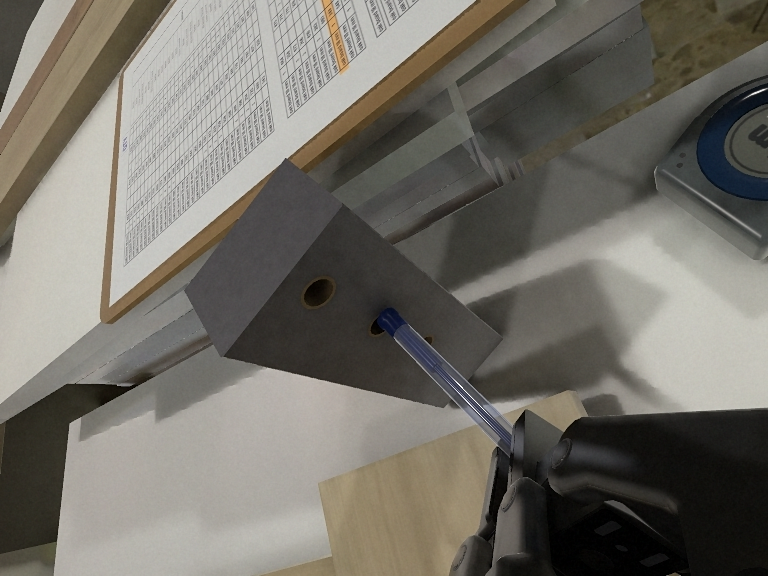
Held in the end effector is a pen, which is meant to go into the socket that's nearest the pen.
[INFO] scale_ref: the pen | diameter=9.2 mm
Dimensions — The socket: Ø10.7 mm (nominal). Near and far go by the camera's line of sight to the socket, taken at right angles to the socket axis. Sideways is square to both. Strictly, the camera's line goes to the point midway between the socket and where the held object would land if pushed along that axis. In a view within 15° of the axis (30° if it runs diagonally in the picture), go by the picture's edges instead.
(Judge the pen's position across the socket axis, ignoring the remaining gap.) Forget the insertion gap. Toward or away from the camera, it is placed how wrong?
Too much toward the camera
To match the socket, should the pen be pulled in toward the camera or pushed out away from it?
Pushed out
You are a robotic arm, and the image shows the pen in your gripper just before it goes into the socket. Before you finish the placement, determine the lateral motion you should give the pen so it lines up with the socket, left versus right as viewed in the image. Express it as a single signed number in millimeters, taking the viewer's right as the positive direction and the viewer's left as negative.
-4 mm
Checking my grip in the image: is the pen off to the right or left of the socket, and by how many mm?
Right, 4 mm
